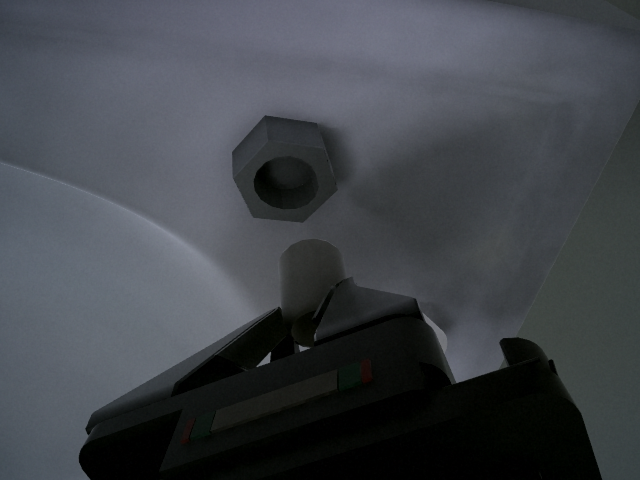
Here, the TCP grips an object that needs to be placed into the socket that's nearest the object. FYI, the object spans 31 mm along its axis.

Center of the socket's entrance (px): [286, 184]
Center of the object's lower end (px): [311, 261]
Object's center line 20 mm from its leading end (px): [318, 302]
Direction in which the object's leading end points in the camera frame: [-0.13, -0.65, 0.74]
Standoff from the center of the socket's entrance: 30.3 mm
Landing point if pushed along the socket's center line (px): [302, 210]
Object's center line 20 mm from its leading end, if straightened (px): [318, 301]

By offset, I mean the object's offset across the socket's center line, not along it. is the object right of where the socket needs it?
yes

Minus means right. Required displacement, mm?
4.3 mm

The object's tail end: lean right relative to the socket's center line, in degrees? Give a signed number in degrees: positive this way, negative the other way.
0

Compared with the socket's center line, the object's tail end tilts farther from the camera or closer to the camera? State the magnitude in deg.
Farther, 1 degree

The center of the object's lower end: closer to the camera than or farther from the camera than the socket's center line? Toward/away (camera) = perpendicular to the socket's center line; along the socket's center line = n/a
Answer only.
Farther

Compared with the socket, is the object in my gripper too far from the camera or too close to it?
It's too far from the camera.
